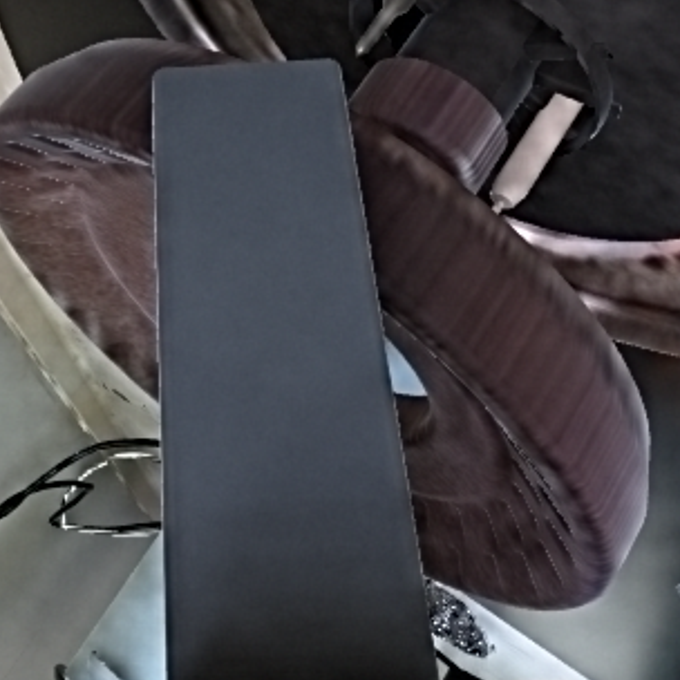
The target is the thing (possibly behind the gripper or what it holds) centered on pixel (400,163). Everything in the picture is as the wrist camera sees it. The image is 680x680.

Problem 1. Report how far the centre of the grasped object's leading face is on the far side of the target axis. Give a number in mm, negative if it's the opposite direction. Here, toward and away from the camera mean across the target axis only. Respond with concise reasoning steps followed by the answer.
Leading end at (310, 292), target at (400, 163)
Gap along the axis ≈ 30.1 mm
Pushed straight on, it lands at (400, 163)
Its miss has a component of 0.5 px away from the camera
Scale that way ≈ 2.49 px/mm
Offset = 0.5 / 2.49 = 0.2 mm
Answer: 0.2
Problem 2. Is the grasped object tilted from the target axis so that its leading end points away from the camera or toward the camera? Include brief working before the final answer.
If it were straight, the grasped object would be seen about 72° from end-on
It's seen about 68° from end-on
Its rear end leans 72 - 68 = 4° toward the camera, so its leading end points away from the camera
Answer: Away
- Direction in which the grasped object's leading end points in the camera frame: [0.60, -0.71, 0.37]
